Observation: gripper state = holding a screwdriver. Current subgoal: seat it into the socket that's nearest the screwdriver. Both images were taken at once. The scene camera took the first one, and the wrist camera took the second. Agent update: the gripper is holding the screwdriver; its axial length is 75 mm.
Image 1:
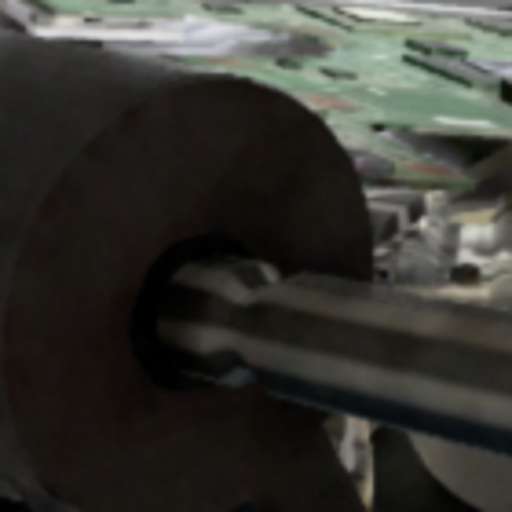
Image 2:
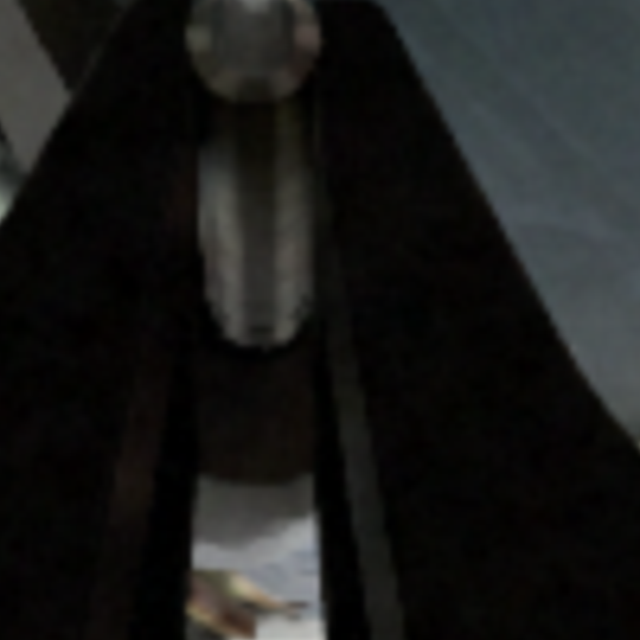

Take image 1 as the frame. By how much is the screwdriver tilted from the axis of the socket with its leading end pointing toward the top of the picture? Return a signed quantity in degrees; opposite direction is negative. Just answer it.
-6
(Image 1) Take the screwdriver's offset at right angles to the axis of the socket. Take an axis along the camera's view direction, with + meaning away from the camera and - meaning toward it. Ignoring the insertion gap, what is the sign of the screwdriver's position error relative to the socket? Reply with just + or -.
-
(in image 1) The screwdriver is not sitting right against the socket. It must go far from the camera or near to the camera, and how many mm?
Far from the camera, by 1 mm.
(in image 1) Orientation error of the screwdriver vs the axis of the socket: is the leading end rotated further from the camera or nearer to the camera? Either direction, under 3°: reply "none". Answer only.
none
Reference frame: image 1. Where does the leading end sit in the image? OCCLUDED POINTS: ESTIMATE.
[194, 312]
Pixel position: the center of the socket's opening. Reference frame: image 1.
[198, 313]
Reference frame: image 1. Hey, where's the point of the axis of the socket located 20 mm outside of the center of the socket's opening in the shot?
[421, 398]
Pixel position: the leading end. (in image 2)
[259, 300]
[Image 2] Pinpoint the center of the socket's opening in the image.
[251, 298]
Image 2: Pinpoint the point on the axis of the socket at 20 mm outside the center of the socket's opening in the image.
[268, 220]
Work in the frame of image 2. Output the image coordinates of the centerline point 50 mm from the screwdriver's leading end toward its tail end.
[254, 109]
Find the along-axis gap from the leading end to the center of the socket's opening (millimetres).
0 mm
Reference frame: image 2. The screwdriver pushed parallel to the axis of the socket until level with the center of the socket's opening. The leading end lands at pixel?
[259, 302]
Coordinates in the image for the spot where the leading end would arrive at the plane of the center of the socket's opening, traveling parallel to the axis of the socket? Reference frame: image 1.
[190, 311]
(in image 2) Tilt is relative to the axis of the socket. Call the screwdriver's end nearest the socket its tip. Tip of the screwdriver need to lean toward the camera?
Yes
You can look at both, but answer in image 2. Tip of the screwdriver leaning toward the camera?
No
